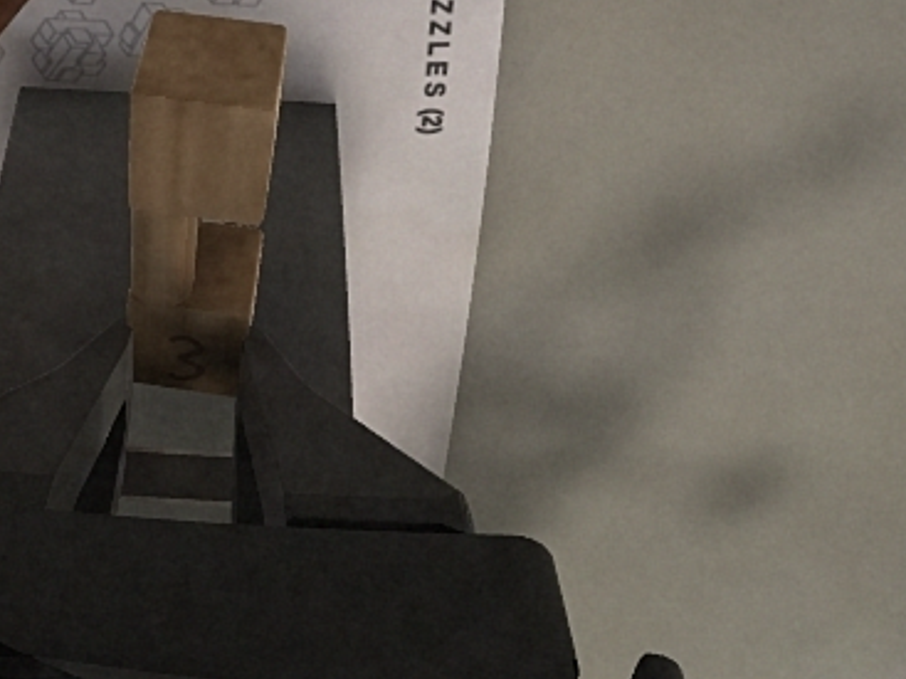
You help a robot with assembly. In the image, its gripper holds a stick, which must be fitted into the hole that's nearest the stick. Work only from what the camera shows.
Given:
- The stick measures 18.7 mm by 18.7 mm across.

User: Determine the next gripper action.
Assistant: Twist the stick 5.8 degrees counterclockwise, as seen from its tail end. Then slide it straight in.
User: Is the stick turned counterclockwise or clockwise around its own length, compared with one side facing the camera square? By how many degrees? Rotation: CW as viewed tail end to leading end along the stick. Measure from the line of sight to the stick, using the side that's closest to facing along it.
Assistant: 5.0 degrees clockwise
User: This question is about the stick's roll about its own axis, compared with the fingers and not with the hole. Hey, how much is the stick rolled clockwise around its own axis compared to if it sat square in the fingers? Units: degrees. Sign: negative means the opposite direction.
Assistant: 5.0
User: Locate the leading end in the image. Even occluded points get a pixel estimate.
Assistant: (190, 347)
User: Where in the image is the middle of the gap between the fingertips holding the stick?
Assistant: (187, 355)
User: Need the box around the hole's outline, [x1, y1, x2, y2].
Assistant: [118, 346, 247, 452]
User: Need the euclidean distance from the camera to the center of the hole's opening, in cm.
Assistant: 21.8 cm
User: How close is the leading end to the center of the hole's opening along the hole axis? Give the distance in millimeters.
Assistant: 15 mm
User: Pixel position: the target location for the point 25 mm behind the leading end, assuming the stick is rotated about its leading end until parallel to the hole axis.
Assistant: (197, 246)
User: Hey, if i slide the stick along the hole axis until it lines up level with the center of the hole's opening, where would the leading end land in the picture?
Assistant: (187, 399)
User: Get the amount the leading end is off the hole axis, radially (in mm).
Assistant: 1
